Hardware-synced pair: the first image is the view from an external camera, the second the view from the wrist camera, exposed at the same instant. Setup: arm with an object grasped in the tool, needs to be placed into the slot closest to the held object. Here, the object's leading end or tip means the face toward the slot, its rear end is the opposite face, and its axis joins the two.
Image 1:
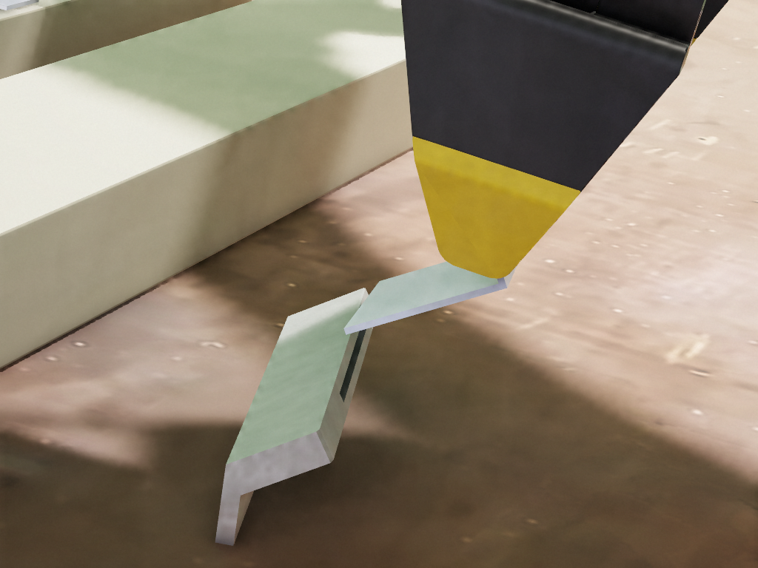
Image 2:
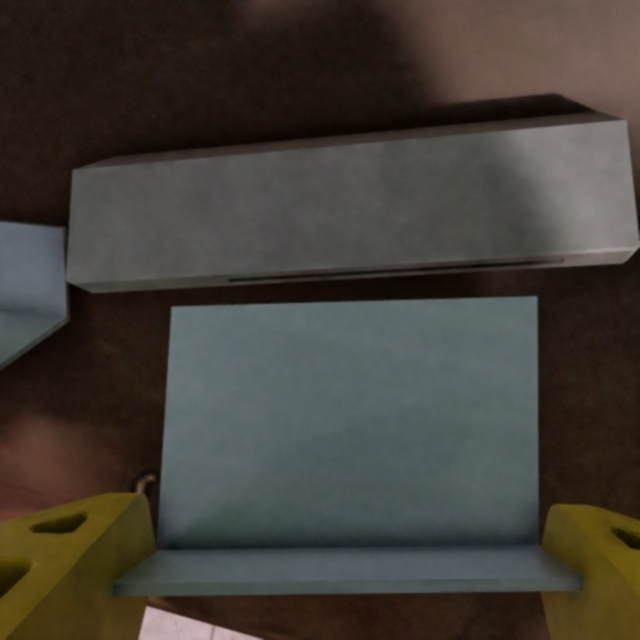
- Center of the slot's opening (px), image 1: (355, 354)
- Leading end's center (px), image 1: (363, 306)
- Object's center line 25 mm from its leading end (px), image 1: (464, 276)
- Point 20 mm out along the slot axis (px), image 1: (432, 325)
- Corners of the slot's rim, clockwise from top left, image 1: (365, 310), (369, 318), (343, 402), (339, 393)
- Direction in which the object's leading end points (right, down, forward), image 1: [-0.94, 0.28, 0.19]
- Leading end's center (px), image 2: (352, 302)
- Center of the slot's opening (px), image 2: (388, 271)
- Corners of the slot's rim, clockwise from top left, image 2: (224, 278), (564, 259), (562, 263), (228, 282)
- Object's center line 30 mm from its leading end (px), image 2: (358, 502)
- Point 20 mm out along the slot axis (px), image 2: (391, 388)
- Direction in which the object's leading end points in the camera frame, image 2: [-0.02, -0.99, 0.13]
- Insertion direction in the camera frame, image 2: [-0.01, -0.98, 0.19]
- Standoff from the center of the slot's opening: 7.7 mm
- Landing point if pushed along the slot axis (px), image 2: (351, 254)
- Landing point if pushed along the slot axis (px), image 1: (333, 317)
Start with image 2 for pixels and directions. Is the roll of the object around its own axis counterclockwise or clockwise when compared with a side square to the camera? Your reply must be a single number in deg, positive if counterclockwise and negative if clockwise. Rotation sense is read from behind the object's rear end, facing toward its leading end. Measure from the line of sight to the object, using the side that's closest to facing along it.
-1
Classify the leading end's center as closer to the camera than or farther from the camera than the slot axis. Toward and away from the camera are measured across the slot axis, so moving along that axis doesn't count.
Closer
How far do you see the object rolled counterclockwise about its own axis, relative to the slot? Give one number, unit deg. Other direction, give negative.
-8
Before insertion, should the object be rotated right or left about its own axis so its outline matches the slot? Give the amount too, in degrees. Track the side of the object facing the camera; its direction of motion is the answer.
Left, 8°
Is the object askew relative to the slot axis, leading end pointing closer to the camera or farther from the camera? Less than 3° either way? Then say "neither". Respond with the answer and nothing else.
Closer
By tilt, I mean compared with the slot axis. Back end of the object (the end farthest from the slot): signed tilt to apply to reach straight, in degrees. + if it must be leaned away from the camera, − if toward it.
-4°
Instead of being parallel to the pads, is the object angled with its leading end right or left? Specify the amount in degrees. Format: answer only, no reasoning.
Left, 3°
